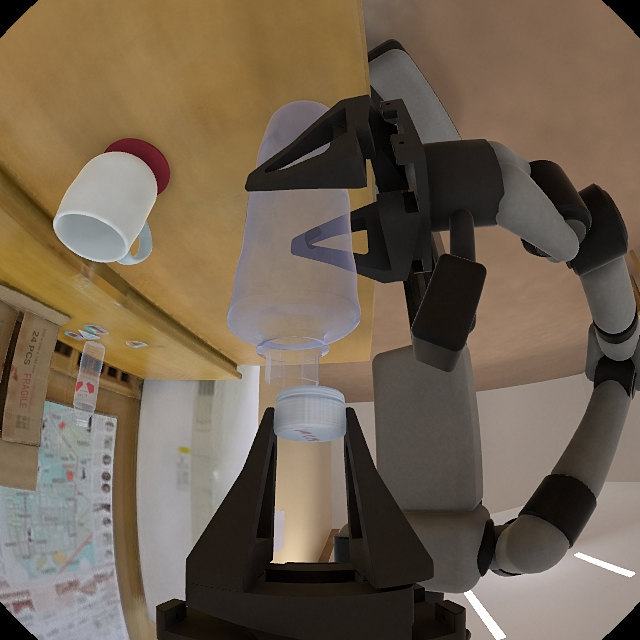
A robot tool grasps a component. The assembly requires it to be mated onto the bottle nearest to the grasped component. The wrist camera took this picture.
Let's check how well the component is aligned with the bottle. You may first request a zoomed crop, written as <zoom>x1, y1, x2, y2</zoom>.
<zoom>230, 310, 420, 500</zoom>
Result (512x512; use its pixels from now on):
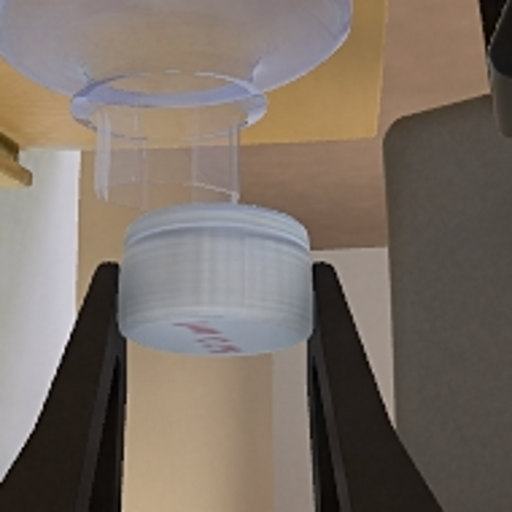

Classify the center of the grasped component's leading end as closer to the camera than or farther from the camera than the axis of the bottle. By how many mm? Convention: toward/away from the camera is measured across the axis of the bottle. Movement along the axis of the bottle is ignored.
Can't tell exactly from this view: probably between 8.0 mm closer and 2.0 mm farther. A closer look or another angle would help.

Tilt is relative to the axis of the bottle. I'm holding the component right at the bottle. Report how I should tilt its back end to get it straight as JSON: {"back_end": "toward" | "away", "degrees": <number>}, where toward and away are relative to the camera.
{"back_end": "away", "degrees": 11}

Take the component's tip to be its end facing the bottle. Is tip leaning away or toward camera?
away
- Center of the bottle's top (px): x=167, y=198
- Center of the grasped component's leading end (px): x=216, y=236
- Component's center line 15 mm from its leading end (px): x=215, y=318
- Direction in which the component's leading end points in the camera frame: [0.00, -0.81, 0.58]
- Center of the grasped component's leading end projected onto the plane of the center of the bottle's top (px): x=216, y=195
